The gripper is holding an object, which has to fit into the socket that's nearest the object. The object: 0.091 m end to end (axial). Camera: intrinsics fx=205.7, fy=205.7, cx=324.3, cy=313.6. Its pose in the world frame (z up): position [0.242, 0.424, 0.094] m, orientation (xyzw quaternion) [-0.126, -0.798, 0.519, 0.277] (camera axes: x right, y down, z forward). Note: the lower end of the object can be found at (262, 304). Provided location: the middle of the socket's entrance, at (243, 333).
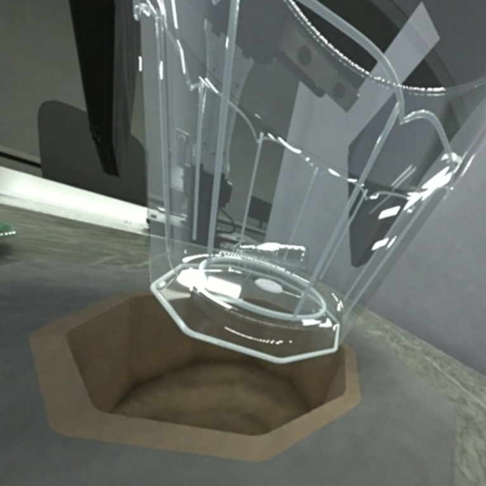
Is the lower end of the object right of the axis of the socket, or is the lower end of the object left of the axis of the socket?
right
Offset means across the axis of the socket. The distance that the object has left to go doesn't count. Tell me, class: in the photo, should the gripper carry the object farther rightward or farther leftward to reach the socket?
It should carry it farther leftward.
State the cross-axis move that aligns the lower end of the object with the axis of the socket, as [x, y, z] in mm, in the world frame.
[7.6, 10.6, 0.0]
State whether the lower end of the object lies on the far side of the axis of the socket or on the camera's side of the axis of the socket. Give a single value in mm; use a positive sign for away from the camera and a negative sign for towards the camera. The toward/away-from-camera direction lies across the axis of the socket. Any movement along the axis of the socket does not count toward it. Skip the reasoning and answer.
12.4
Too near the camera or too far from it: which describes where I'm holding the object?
Too far from it.
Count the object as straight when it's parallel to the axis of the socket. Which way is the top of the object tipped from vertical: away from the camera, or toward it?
toward
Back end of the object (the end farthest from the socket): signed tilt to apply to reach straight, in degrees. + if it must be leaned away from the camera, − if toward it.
5°
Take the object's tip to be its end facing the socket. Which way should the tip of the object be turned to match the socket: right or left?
Right
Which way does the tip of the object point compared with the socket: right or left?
Left
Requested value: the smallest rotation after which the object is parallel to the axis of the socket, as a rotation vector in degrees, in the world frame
[6, 3, 0]
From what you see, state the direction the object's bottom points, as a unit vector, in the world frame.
[0.05, -0.11, -0.99]
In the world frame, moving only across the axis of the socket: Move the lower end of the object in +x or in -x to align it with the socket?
+x
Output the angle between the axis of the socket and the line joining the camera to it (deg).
62°
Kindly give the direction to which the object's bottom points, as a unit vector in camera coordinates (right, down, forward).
[-0.40, 0.84, 0.36]
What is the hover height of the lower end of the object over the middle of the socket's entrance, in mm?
6.4 mm
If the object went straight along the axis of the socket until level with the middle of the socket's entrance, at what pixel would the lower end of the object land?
(259, 320)
